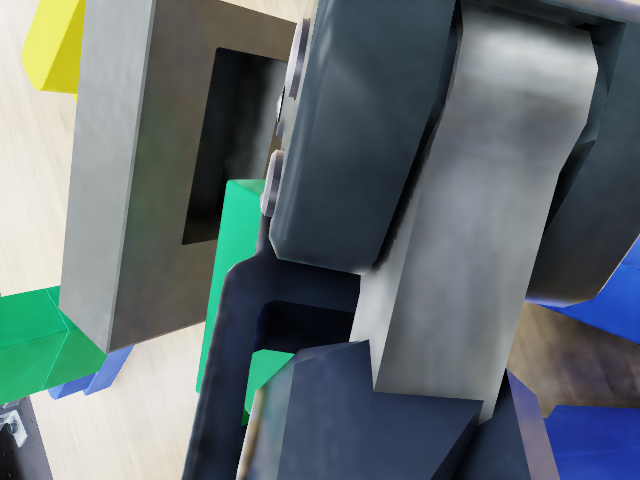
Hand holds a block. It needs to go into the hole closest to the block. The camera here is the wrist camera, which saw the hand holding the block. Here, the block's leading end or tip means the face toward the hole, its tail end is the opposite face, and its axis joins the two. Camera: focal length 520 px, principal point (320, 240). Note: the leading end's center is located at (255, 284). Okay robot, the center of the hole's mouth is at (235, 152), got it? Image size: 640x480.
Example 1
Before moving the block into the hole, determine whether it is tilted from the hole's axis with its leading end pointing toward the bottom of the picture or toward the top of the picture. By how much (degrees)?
1° down

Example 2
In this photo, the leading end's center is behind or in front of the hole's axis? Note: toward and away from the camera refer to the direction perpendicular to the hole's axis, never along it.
In front

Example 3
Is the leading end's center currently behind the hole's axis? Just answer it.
No
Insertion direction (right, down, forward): [-0.75, -0.41, 0.52]

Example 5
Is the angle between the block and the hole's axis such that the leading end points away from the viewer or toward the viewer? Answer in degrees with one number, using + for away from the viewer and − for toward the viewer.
+8

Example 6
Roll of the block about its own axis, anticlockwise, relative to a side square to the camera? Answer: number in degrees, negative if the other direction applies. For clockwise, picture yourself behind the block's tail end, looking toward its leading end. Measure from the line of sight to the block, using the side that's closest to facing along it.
+34
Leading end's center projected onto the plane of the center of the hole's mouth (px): (178, 233)
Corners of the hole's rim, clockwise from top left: (216, 46), (289, 61), (250, 233), (181, 245)
